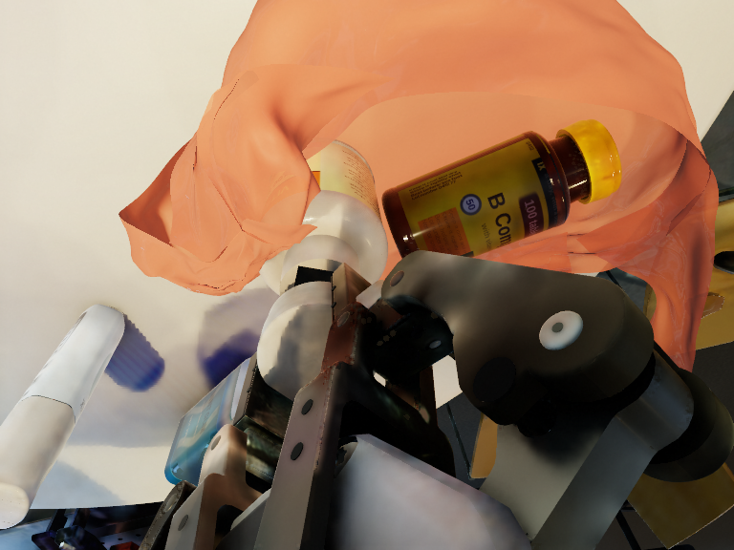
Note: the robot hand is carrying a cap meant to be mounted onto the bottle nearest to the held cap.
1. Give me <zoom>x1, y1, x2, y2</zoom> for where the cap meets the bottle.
<zoom>250, 210, 440, 400</zoom>
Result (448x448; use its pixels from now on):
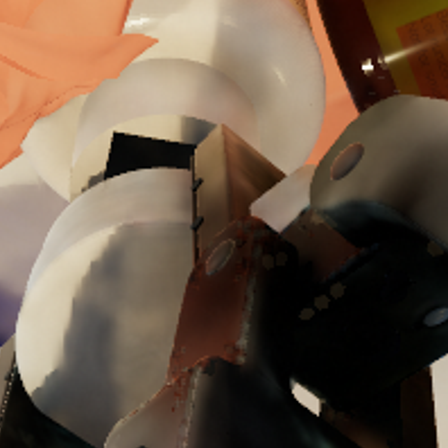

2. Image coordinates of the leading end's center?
[164, 282]

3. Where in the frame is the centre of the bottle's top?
[168, 195]

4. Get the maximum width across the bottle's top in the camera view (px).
197

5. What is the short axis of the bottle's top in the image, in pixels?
151

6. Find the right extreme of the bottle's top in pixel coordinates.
[266, 196]

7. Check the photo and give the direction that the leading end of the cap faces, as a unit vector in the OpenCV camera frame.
[-0.09, -0.38, 0.92]

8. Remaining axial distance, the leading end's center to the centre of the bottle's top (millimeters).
12.4 mm

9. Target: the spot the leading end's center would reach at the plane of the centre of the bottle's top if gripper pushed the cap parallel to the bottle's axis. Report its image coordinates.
[165, 229]

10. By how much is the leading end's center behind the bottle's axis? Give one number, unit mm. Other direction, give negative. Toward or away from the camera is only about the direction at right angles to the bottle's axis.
+7.2

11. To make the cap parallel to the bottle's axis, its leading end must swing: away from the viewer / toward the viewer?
Toward
